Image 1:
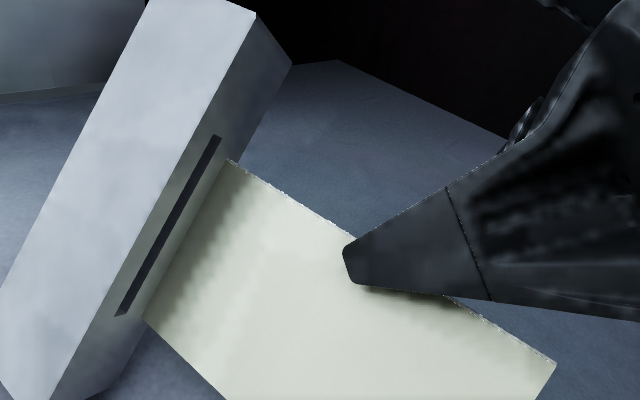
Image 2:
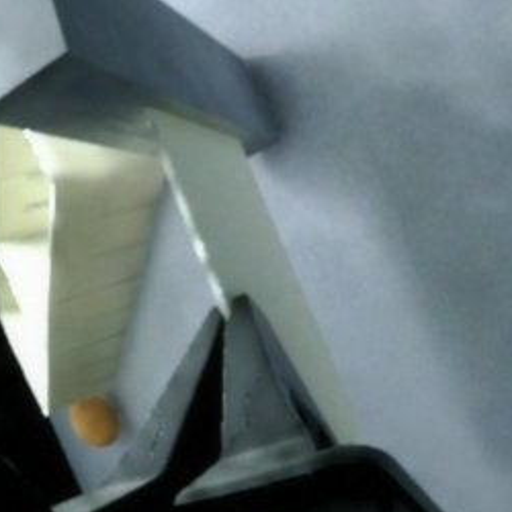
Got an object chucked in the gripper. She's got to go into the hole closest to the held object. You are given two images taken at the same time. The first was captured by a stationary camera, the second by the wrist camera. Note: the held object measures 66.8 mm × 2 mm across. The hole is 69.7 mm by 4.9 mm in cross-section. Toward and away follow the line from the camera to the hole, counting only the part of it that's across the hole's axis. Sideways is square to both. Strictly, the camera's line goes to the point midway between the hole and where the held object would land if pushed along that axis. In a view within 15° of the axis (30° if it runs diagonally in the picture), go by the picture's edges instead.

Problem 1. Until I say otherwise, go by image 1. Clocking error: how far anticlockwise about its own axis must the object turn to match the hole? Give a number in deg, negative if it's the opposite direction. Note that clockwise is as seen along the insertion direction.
0.0
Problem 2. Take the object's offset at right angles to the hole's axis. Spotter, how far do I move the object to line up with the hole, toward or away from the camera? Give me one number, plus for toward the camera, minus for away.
+11.2 mm
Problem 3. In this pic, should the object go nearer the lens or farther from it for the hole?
Nearer
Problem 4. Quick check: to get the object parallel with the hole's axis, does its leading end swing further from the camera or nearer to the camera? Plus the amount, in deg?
0.6° nearer
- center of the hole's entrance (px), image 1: x=168, y=227
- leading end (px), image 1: x=184, y=238
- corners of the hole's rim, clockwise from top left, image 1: x=213, y=133, x=222, y=138, x=126, y=313, x=113, y=317
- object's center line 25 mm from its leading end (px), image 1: x=234, y=277
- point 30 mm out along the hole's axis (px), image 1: x=233, y=278
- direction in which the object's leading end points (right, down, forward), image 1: [-0.81, -0.49, 0.32]
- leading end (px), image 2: x=198, y=126
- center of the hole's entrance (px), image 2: x=164, y=139
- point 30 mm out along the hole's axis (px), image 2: x=200, y=228
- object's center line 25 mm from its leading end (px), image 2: x=228, y=200
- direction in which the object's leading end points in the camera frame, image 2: [-0.39, -0.90, 0.20]
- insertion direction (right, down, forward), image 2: [-0.40, -0.89, 0.20]
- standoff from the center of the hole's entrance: 0.3 mm
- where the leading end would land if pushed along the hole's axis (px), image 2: x=197, y=125
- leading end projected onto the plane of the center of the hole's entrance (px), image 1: x=183, y=238
